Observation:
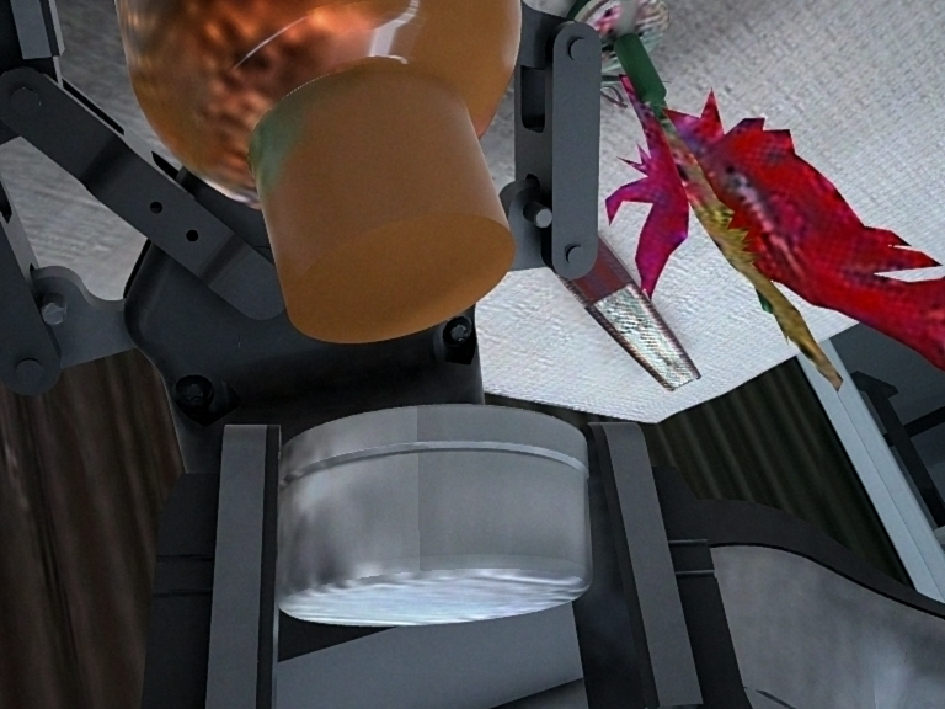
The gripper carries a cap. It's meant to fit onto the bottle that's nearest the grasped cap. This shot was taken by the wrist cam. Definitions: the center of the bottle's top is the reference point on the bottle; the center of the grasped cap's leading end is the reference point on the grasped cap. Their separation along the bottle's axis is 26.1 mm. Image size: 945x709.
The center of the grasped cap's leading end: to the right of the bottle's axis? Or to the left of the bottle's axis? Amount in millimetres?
4 mm left
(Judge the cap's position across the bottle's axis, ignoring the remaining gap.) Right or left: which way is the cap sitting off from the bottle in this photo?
left
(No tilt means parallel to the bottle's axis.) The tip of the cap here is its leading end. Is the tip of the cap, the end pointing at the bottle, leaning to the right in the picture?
Yes
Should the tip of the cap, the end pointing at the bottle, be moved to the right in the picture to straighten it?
No
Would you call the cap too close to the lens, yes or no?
Yes
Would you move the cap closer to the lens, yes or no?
No
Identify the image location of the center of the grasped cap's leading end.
(432, 456)
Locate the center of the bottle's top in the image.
(404, 283)
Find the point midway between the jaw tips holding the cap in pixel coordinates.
(432, 490)
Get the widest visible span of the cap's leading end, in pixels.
310
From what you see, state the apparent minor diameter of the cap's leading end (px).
93
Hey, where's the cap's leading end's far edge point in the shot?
(447, 495)
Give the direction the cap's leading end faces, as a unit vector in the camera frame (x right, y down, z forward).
[-0.07, -0.92, 0.39]
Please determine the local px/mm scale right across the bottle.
7.0
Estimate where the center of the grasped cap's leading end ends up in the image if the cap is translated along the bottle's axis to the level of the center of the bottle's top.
(377, 290)
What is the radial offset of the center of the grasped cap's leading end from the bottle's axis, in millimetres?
4
